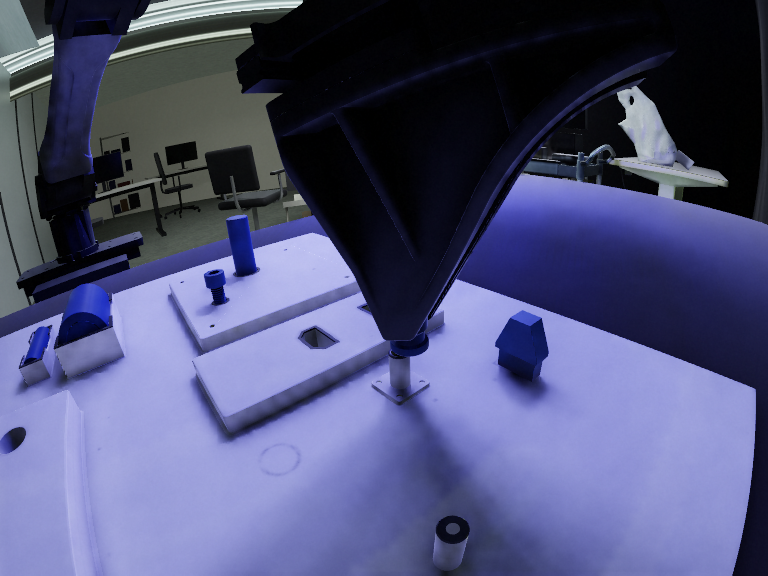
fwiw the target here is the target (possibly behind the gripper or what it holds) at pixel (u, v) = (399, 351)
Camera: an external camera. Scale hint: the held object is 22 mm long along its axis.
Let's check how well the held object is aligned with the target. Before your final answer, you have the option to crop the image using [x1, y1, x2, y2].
[360, 290, 460, 390]
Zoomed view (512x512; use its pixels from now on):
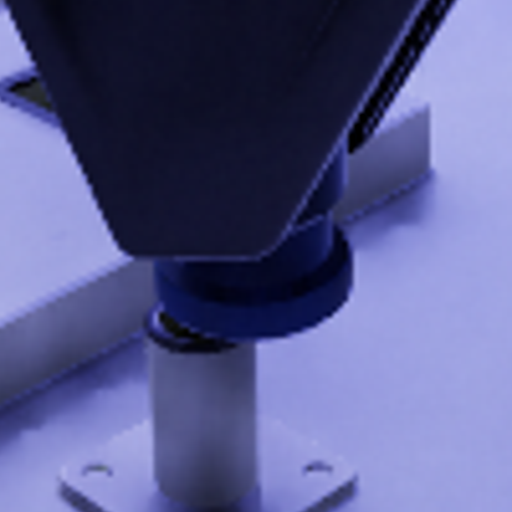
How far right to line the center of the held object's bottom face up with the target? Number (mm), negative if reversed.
-4.1
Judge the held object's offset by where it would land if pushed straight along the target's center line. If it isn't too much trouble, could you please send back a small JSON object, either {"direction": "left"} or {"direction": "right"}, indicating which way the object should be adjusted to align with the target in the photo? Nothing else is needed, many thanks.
{"direction": "left"}
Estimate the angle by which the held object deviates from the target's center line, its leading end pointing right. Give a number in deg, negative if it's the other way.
0.6
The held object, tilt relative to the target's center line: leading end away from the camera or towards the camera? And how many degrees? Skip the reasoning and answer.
0.6° away
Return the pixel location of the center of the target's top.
(200, 316)
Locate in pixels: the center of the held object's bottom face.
(254, 288)
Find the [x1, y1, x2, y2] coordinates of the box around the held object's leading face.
[156, 235, 353, 345]
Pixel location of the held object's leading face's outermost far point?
(251, 235)
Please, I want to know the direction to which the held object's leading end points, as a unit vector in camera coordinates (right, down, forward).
[0.07, 0.91, 0.42]
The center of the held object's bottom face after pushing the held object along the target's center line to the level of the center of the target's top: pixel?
(255, 312)
